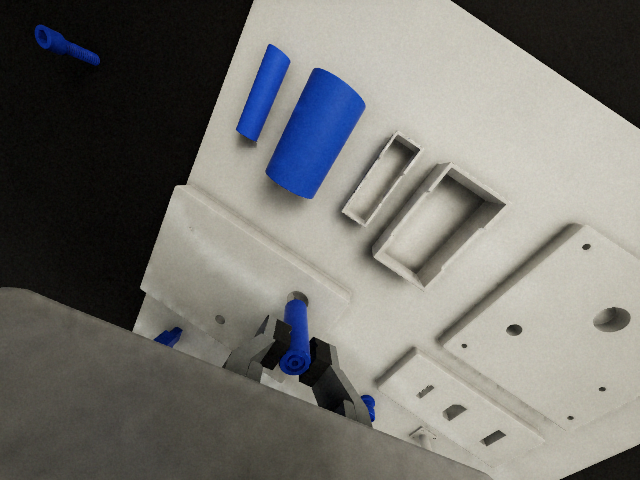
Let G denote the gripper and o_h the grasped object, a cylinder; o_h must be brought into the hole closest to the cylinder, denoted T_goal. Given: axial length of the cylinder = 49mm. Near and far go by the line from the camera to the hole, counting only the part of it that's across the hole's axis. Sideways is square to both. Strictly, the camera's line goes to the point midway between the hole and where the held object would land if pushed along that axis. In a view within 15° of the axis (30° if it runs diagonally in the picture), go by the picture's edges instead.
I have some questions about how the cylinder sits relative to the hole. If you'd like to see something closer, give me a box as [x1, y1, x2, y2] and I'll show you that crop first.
[230, 270, 330, 370]
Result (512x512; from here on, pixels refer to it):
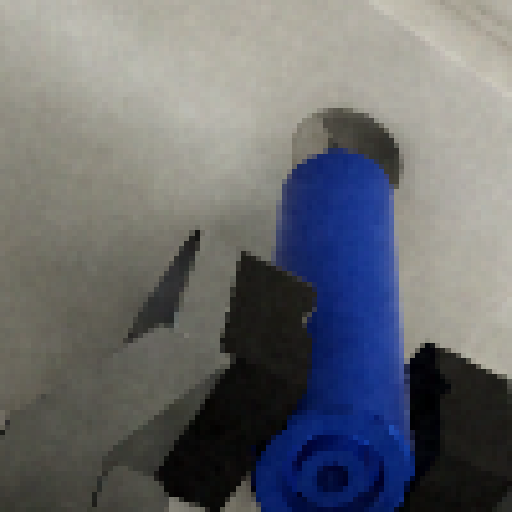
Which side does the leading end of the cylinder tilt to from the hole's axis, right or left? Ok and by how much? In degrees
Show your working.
Leading end at [336, 199]
30 mm back along its center line: [334, 344]
If it were straight, that would be at [260, 349]
The difference has a component of 62.9 px right
At about 8.63 px/mm, that's 62.9 / 8.63 = 7.3 mm
Its tail end leans asin(7.3 / 30) = 14° that way, so its leading end points left
So: Left, 14°
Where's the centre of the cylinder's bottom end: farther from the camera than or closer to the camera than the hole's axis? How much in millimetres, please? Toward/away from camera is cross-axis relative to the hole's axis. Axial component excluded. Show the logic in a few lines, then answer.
Leading end at [336, 199], hole at [345, 160]
Gap along the axis ≈ 4.8 mm
Pushed straight in, it lands at [346, 180]
Its miss has a component of 16.9 px farther from the camera
Scale that way ≈ 5.74 px/mm
Offset = 16.9 / 5.74 = 2.9 mm
So: Farther, 2.9 mm
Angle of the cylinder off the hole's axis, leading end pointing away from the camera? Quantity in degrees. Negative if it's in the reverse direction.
9
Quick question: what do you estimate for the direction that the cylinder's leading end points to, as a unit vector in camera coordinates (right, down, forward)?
[-0.10, -0.25, 0.96]
